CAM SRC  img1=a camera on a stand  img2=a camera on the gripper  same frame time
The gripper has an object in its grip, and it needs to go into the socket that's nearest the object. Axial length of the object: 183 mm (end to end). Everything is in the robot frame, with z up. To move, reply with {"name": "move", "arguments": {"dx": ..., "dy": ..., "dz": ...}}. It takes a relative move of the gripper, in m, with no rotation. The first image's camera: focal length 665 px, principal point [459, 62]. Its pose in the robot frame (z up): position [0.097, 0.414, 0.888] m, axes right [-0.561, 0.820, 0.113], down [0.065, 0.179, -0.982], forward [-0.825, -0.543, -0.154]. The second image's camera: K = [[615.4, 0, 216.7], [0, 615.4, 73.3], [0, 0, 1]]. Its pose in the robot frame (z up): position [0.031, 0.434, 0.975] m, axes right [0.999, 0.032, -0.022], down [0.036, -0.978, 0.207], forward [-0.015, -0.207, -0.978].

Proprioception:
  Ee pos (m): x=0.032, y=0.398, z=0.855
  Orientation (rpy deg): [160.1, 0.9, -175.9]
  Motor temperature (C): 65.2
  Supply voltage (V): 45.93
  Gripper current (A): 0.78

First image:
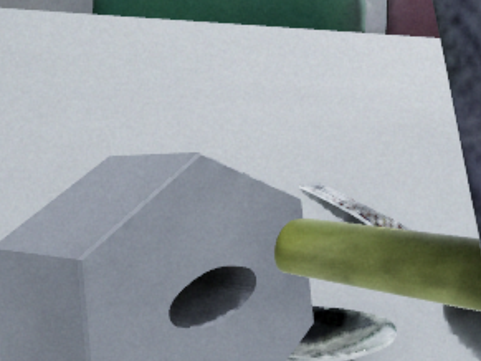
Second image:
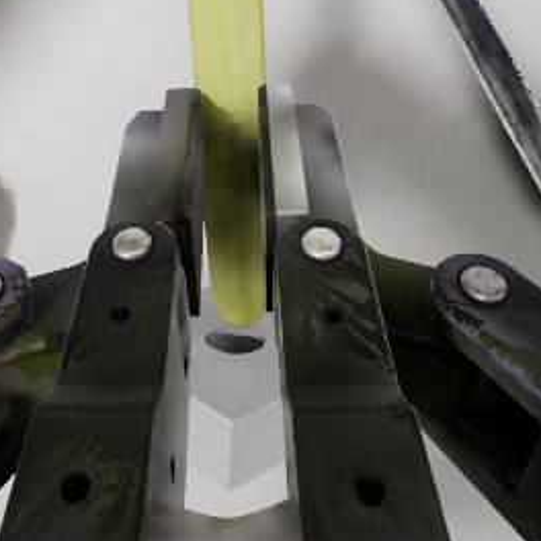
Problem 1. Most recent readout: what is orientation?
[160.1, 0.9, -175.9]
